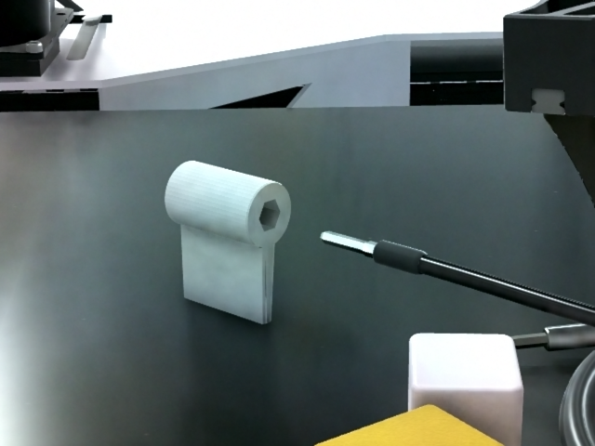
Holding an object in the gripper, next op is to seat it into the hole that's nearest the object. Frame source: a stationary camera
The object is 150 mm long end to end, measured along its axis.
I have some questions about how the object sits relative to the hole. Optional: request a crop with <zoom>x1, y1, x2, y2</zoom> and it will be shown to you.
<zoom>230, 110, 450, 330</zoom>
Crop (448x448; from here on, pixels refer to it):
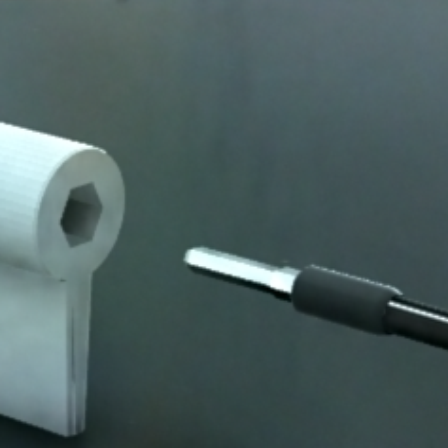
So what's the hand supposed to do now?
It's lined up and straight, so slide it straight in.
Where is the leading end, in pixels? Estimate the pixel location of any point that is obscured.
(189,257)
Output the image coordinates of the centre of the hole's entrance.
(81,214)
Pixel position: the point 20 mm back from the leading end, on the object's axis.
(300,288)
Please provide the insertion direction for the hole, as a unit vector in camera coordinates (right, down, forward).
[-0.77, -0.21, 0.60]
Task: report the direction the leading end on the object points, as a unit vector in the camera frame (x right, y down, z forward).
[-0.77, -0.21, 0.60]
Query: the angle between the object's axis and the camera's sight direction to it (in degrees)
54°
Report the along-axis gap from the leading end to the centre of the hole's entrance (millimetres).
21.3 mm
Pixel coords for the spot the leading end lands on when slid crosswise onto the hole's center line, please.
(192,245)
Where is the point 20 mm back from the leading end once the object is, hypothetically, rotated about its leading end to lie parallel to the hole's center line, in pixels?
(300,288)
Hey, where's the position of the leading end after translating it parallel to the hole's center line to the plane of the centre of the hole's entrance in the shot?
(78,226)
